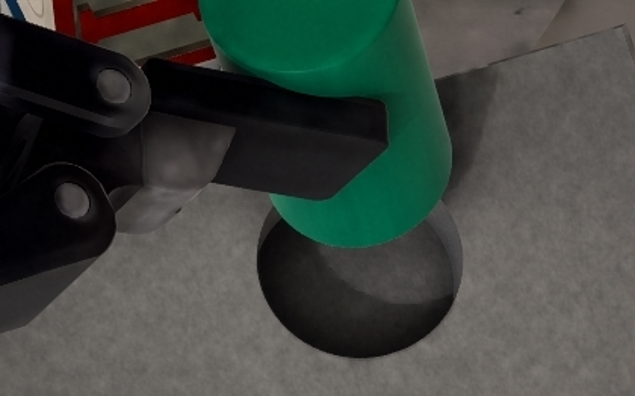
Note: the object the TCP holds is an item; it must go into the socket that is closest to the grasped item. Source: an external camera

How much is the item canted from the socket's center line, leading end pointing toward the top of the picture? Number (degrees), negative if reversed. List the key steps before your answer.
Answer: Leading end at [358, 164]
50 mm back along its center line: [303, 17]
If it were straight, that would be at [378, 78]
The difference has a component of 64.3 px toward the top of the picture
At about 6.83 px/mm, that's 64.3 / 6.83 = 9.4 mm
Its tail end leans asin(9.4 / 50) = 11° that way, so its leading end points toward the bottom of the picture
Answer: -11
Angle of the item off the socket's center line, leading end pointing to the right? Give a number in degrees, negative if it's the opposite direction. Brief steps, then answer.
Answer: Leading end at [358, 164]
50 mm back along its center line: [303, 17]
If it were straight, that would be at [378, 78]
The difference has a component of 74.4 px to the left
At about 7.06 px/mm, that's 74.4 / 7.06 = 10.5 mm
Its tail end leans asin(10.5 / 50) = 12° that way, so its leading end points to the right
Answer: 12
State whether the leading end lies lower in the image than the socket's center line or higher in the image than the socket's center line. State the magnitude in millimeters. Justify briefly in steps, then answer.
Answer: Leading end at [358, 164], socket at [360, 259]
Gap along the axis ≈ 7.4 mm
Pushed straight in, it lands at [356, 175]
Its miss has a component of 83.9 px toward the top of the picture
Scale that way ≈ 6.32 px/mm
Offset = 83.9 / 6.32 = 13.3 mm
Answer: 13.3 mm higher
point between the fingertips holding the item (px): [354, 54]
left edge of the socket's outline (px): [256, 257]
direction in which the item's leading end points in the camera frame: [0.14, 0.37, 0.92]
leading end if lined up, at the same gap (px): [362, 248]
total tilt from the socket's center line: 16 deg
